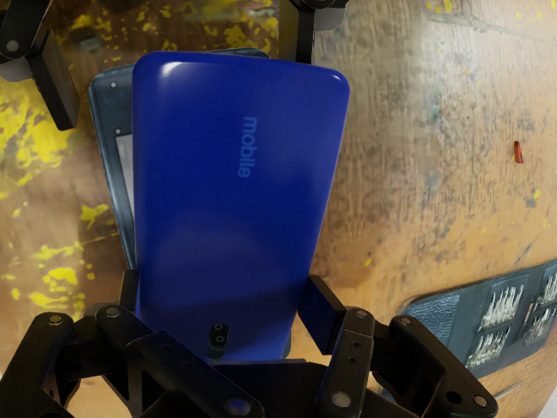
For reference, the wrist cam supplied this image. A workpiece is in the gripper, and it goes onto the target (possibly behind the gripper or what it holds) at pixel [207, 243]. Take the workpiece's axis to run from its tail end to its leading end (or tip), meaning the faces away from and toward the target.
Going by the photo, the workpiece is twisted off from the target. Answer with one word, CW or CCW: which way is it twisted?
CW
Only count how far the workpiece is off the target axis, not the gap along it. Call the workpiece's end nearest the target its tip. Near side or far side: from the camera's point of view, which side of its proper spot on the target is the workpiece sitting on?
Far side
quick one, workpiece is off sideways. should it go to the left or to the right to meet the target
to the left
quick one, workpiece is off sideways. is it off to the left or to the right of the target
to the right
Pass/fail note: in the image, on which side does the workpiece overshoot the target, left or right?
Right
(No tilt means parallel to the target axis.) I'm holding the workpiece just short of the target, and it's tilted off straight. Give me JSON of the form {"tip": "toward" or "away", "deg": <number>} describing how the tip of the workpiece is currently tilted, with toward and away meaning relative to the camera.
{"tip": "toward", "deg": 8}
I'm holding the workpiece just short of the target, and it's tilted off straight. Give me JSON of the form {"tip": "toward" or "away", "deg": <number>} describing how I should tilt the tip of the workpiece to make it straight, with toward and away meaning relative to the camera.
{"tip": "away", "deg": 8}
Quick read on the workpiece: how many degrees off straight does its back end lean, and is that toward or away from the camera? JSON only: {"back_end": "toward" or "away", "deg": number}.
{"back_end": "away", "deg": 8}
